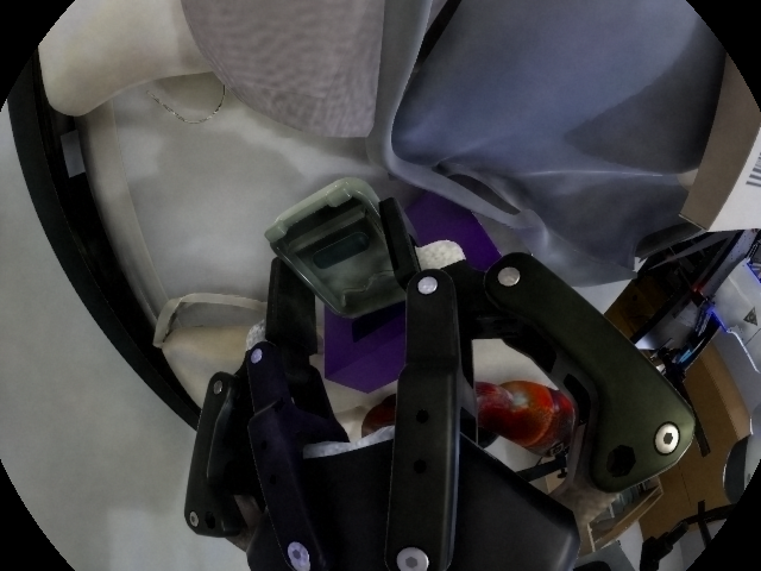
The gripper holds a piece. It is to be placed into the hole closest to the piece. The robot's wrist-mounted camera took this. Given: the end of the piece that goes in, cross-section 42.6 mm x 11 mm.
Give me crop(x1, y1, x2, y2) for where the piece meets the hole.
crop(250, 140, 510, 400)
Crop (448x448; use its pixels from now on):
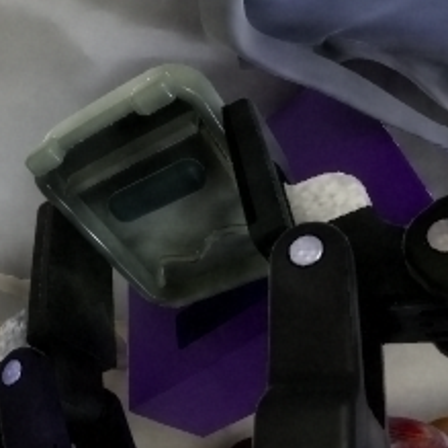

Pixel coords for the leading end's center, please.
[231, 275]

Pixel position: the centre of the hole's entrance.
[235, 294]

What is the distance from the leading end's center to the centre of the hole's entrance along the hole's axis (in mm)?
3.2

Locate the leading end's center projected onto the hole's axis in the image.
[227, 289]

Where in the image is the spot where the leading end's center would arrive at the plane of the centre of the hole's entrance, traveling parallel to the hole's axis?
[239, 281]

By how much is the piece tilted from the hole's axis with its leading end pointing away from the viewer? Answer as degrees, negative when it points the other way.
3

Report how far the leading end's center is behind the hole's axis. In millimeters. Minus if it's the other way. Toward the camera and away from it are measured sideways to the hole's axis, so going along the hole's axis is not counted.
1.8

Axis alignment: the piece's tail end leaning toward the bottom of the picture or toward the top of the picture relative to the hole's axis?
up

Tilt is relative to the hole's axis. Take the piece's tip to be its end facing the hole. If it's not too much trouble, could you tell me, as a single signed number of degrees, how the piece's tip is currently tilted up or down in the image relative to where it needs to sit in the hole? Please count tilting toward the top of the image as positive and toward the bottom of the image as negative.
-13°

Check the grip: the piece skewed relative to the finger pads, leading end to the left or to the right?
right

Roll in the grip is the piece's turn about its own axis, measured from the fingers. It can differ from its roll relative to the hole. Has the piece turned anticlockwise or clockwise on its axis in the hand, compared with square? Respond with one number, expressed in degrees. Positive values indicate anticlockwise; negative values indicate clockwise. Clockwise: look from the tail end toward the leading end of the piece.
-5

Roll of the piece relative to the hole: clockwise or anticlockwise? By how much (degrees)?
5 degrees clockwise

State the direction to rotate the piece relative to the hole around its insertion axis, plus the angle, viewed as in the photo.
counterclockwise, 5°

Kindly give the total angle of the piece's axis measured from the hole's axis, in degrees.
13
